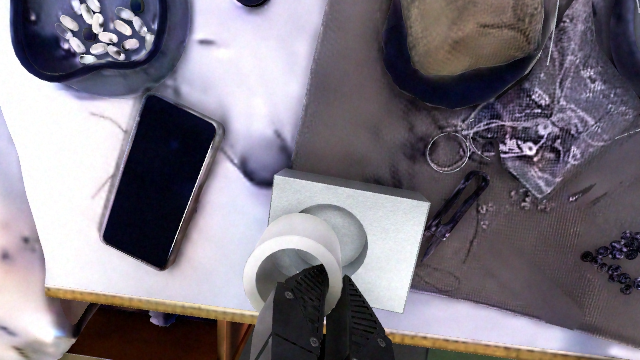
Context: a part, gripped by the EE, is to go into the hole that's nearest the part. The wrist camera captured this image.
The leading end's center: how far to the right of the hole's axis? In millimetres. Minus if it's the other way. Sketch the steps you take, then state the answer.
Leading end at (299, 251), hole at (325, 244)
Gap along the axis ≈ 7.3 mm
Pushed straight in, it lands at (301, 247)
Its miss has a component of 22.3 px to the left
Scale that way ≈ 1.23 px/mm
Offset = 22.3 / 1.23 = 18.1 mm
Final answer: -18.1

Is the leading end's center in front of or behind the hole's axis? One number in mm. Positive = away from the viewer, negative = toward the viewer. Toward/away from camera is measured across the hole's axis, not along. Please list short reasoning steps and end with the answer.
Leading end at (299, 251), hole at (325, 244)
Gap along the axis ≈ 7.3 mm
Pushed straight in, it lands at (301, 247)
Its miss has a component of 10.3 px away from the viewer
Scale that way ≈ 1.15 px/mm
Offset = 10.3 / 1.15 = 9.0 mm
Final answer: +9.0

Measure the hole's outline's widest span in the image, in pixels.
84 px

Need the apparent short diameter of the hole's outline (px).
78 px

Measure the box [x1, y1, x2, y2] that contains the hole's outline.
[284, 203, 367, 282]

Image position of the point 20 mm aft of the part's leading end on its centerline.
(296, 263)

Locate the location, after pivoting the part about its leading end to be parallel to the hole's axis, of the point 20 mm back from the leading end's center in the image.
(295, 262)
